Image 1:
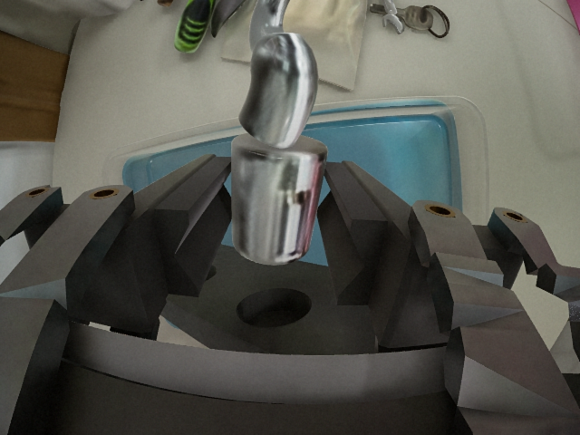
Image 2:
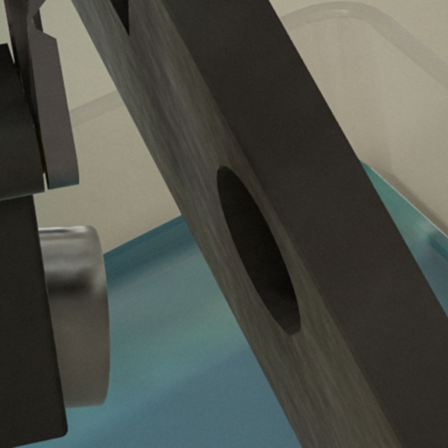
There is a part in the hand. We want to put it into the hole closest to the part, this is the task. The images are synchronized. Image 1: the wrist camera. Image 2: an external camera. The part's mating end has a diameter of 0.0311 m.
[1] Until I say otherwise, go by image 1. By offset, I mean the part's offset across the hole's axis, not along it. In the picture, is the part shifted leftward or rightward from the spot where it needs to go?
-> It's shifted rightward.
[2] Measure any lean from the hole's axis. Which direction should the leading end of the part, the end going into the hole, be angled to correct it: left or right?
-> right
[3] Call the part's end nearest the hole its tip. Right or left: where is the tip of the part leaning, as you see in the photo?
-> left
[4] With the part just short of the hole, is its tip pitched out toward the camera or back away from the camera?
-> Back away from the camera
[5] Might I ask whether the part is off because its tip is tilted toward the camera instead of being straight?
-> No
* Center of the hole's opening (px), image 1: (273, 305)
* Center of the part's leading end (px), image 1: (271, 240)
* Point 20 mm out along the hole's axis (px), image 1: (268, 263)
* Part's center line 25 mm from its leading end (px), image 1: (276, 183)
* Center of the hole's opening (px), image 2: (257, 251)
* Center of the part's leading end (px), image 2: (99, 315)
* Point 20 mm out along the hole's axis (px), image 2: (154, 297)
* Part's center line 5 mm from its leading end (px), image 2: (70, 317)
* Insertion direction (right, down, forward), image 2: [0.89, -0.39, 0.24]
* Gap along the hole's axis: 29.6 mm
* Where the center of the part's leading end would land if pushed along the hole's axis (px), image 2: (253, 247)
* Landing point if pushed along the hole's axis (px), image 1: (279, 305)
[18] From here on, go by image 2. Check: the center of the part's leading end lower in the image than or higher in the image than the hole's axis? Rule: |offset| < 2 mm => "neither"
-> neither
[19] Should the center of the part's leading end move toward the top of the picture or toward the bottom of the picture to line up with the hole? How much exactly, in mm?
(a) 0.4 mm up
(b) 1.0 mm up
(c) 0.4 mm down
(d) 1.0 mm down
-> d
